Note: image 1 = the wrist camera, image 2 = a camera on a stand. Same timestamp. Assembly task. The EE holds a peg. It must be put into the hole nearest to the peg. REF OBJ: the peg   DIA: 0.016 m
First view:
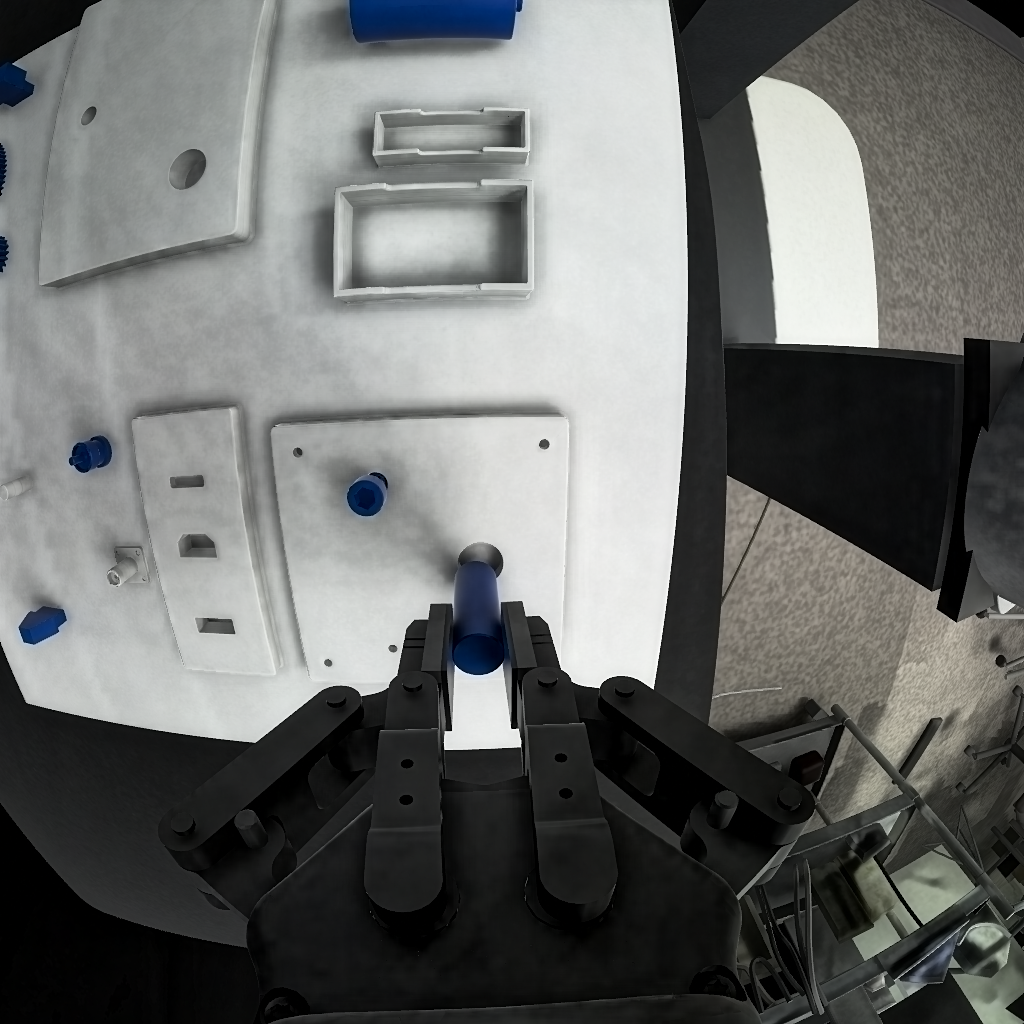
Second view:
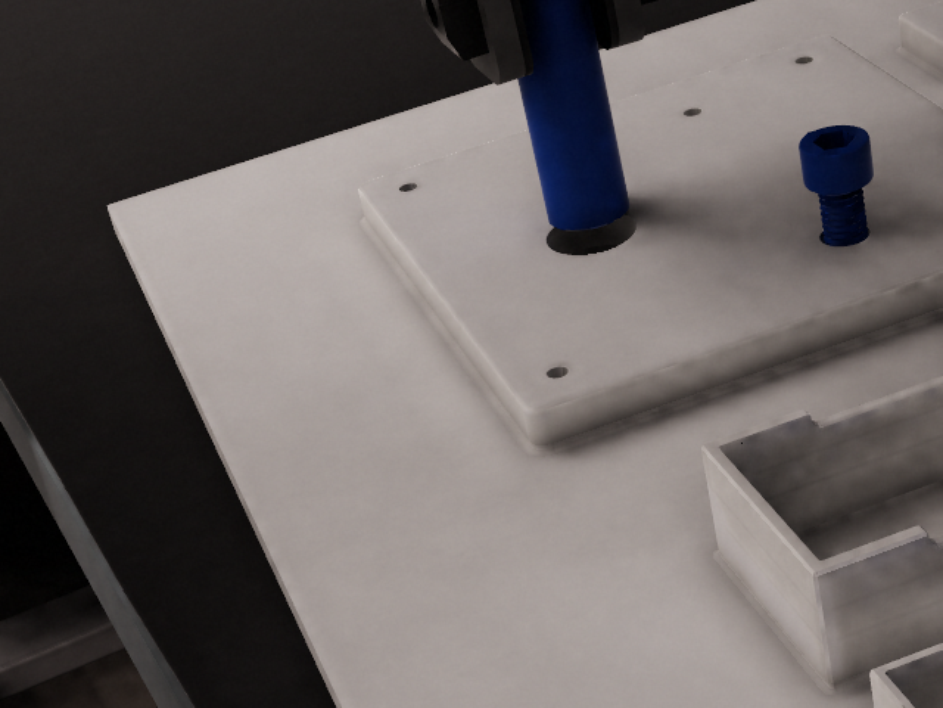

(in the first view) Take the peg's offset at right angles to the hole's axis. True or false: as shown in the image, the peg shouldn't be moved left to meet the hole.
True

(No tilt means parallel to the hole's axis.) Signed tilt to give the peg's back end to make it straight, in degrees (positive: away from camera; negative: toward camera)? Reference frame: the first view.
-3.8°

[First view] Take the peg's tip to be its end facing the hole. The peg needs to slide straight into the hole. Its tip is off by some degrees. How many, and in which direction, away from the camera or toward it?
3.8 degrees, toward the camera.

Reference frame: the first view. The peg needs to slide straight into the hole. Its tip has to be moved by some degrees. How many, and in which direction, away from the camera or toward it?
3.8 degrees, away from the camera.

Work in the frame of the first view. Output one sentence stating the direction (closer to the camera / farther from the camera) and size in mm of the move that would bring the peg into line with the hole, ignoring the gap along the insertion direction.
Move it 6.0 mm closer to the camera.

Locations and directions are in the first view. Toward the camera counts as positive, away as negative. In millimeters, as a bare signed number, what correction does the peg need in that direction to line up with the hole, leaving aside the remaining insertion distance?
6.0

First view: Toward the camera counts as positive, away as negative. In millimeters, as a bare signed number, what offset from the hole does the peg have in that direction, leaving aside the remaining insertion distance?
-6.0
